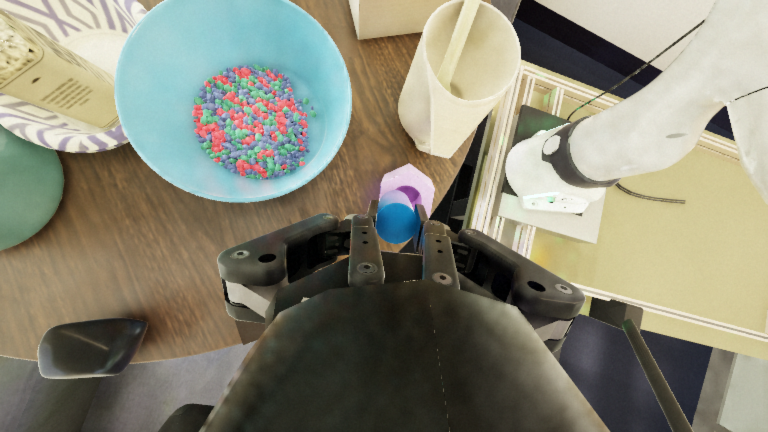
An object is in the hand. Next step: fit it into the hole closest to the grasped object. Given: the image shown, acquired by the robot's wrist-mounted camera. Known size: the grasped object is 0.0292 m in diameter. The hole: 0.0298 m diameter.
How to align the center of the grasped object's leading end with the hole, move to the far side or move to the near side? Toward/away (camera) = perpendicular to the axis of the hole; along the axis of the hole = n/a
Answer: Near side

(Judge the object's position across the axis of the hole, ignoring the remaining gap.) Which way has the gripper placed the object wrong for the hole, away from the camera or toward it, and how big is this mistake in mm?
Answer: Away from the camera, 4 mm.

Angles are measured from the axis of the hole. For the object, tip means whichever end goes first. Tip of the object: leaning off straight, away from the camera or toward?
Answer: Away
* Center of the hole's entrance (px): (405, 201)
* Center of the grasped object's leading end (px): (394, 205)
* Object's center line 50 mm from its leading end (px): (395, 220)
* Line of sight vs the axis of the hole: 18.3°
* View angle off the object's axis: 12.3°
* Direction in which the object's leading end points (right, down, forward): [0.03, -0.26, 0.97]
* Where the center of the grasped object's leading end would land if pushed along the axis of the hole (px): (394, 204)
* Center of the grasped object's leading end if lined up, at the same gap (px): (405, 202)
